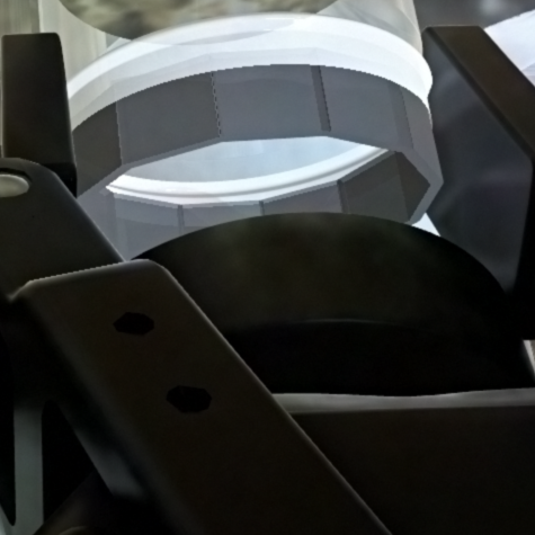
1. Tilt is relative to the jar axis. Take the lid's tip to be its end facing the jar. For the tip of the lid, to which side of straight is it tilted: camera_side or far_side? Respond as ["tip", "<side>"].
["tip", "far_side"]
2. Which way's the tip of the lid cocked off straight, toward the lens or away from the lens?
Away
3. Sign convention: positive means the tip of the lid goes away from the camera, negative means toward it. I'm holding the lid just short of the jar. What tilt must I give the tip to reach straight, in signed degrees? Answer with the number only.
-20
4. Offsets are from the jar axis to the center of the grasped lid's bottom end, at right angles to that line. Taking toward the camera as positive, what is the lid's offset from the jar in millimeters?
5 mm
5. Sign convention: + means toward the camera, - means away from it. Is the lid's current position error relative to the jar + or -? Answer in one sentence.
The error is +.
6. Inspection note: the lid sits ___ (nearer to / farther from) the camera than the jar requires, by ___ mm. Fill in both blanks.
Nearer to, 5 mm
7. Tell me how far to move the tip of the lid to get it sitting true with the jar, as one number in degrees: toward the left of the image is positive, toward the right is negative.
-2°
